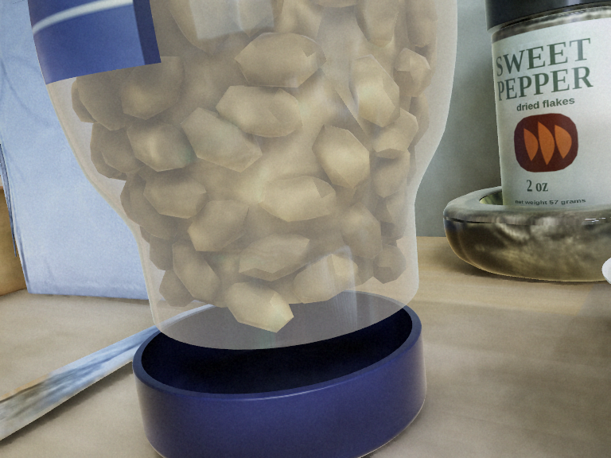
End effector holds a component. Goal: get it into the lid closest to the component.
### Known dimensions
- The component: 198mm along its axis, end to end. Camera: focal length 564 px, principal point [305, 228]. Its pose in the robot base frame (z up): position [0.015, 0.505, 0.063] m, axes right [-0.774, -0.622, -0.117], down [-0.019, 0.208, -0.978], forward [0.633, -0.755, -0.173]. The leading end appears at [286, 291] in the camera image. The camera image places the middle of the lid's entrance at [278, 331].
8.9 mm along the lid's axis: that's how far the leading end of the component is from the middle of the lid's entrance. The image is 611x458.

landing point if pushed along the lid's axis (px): [290, 327]
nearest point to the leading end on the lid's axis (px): [273, 294]

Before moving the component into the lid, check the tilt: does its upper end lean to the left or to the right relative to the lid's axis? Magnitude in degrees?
left, 0.4°
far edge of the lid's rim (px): [274, 293]
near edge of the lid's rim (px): [283, 390]

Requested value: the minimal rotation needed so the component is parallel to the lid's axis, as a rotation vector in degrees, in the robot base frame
[2, 2, 0]

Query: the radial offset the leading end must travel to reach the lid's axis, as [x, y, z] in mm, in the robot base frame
[1.4, 3.0, 0.0]

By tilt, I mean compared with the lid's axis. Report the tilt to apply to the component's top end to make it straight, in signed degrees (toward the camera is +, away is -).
-2.8°

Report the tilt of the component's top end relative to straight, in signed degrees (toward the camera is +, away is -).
+2.8°
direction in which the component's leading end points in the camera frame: [0.12, 0.97, 0.22]

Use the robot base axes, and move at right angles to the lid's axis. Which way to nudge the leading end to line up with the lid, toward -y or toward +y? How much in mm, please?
+y, 3 mm
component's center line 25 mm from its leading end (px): [272, 186]

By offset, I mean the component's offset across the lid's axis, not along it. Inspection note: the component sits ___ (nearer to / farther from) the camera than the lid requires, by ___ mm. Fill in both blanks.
Farther from, 1 mm

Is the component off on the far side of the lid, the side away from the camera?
Yes
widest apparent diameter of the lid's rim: 273 px
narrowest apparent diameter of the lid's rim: 96 px
